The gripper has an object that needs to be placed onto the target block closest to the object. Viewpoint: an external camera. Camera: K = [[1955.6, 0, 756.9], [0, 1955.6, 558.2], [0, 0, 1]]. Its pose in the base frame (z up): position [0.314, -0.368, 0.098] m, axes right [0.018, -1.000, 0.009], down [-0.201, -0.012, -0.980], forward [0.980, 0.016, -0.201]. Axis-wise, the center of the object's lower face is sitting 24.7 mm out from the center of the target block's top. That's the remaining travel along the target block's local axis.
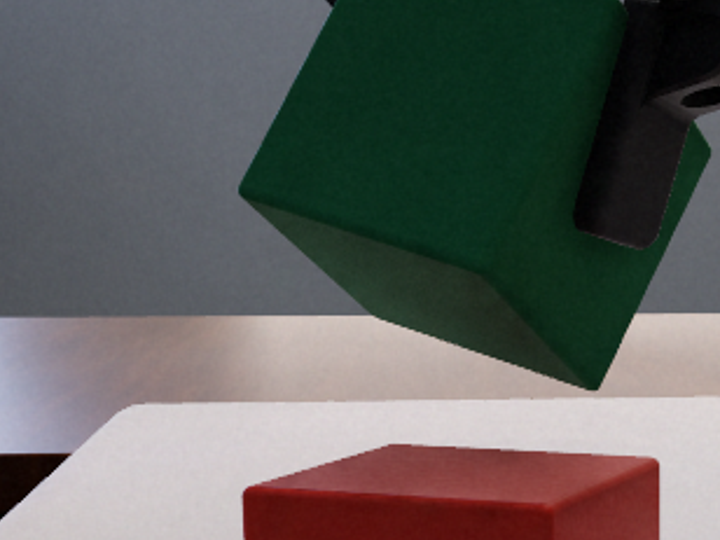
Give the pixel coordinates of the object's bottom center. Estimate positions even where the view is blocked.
(422, 297)

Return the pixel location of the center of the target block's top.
(461, 470)

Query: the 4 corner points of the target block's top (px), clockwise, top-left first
(236, 486), (389, 441), (663, 455), (550, 505)

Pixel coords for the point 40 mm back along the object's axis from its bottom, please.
(524, 94)

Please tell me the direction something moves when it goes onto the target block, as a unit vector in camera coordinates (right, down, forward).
[-0.01, 0.98, 0.20]

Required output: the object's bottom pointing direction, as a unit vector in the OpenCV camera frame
[-0.41, 0.90, -0.18]

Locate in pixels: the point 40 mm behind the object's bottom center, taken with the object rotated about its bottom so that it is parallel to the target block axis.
(416, 51)

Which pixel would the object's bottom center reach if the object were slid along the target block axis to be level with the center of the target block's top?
(425, 444)

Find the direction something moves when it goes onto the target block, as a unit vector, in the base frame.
[0.00, 0.00, -1.00]

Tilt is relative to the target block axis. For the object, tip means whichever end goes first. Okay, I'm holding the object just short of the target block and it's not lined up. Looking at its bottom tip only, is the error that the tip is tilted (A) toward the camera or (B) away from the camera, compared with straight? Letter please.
A

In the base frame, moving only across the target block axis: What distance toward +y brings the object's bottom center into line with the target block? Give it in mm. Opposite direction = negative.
-11

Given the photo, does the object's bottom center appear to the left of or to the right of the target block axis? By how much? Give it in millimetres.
left, 6 mm

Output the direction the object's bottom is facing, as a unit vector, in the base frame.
[-0.36, 0.39, -0.85]

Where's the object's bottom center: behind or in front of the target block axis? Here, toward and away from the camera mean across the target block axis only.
behind

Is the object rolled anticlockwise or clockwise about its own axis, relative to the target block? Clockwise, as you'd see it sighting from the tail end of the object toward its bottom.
clockwise

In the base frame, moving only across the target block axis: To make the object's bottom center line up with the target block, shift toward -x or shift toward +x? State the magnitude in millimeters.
-x, 28 mm
